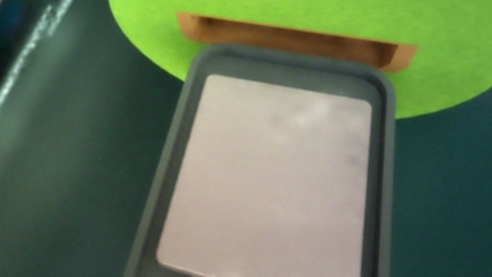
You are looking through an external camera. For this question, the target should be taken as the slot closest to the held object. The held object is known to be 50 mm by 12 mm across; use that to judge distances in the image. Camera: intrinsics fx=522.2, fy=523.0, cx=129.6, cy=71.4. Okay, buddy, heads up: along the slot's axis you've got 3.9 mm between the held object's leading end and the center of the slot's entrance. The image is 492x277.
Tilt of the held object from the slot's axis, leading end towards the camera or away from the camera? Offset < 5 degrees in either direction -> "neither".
away

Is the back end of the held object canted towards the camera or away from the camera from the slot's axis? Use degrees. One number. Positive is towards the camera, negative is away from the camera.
+10

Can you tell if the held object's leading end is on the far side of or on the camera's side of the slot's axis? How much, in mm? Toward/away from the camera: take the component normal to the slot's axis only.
far side, 5.0 mm

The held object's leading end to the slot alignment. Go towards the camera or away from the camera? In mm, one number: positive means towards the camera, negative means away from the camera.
+5.0

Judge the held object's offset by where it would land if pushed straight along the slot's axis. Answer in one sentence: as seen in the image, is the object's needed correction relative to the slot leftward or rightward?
Its needed correction is leftward.

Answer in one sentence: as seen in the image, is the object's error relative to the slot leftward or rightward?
Its error is rightward.

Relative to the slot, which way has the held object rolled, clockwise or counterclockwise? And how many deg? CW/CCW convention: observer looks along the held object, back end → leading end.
clockwise, 1 degree

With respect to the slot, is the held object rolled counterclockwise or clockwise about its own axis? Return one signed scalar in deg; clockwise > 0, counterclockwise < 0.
+1

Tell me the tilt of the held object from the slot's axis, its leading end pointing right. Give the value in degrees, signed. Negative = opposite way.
-1

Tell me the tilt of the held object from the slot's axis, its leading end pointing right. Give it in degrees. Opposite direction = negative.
-1

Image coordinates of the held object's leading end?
[290, 65]

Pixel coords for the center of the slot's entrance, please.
[287, 42]

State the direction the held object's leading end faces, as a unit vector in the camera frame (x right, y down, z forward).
[0.31, -0.78, 0.54]

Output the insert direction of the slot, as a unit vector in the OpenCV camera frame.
[0.29, -0.87, 0.39]

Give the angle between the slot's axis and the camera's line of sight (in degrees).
60 degrees

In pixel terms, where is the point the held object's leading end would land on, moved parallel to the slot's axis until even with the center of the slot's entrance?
[292, 52]

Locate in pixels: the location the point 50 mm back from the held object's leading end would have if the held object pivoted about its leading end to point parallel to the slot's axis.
[252, 252]
